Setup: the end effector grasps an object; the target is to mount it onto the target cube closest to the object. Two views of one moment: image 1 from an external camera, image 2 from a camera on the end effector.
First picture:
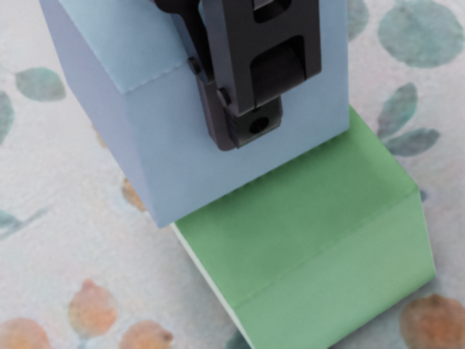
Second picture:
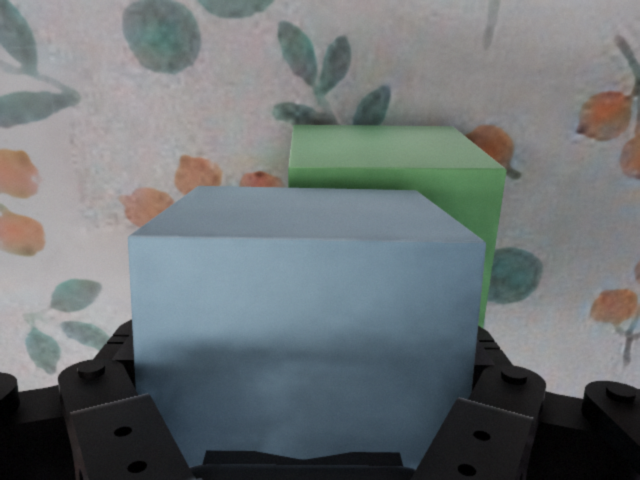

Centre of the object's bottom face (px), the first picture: (204, 106)
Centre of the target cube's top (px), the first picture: (268, 169)
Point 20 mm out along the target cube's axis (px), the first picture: (255, 137)
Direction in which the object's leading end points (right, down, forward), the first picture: [0.10, 0.56, 0.82]
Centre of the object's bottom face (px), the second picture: (305, 293)
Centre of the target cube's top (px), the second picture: (390, 268)
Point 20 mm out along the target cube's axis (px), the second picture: (400, 295)
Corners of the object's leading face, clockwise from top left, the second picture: (196, 185), (417, 190), (403, 391), (202, 388)
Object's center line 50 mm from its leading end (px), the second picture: (304, 361)
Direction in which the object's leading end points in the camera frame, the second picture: [-0.02, -0.24, 0.97]
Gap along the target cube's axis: 8 mm
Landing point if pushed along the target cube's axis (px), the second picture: (305, 282)
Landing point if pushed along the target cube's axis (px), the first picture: (210, 118)

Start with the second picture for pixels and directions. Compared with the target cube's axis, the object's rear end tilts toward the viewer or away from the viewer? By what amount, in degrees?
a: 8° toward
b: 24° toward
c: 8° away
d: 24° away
a

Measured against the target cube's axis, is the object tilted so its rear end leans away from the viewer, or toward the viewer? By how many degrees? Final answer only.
Toward, 8°

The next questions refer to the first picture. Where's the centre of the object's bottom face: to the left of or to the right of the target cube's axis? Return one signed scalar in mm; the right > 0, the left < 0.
-11
